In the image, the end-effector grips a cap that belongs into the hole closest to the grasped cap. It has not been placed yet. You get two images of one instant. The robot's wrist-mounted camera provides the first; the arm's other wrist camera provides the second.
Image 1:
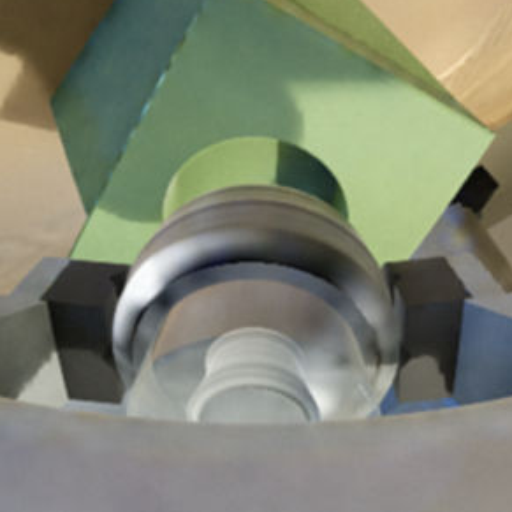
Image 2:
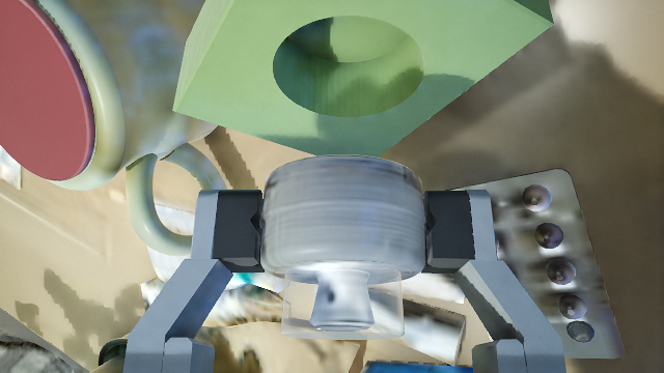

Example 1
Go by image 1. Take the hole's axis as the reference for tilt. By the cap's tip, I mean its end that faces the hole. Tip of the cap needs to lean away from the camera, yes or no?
No
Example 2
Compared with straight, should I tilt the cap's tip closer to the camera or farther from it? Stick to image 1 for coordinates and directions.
Closer to the camera.
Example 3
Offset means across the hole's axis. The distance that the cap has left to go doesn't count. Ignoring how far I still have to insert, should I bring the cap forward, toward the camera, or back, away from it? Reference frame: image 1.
I should bring it back.
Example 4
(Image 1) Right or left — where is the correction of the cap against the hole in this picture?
Left
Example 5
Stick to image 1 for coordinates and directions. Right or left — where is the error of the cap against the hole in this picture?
Right
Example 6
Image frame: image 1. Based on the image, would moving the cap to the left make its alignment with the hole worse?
No
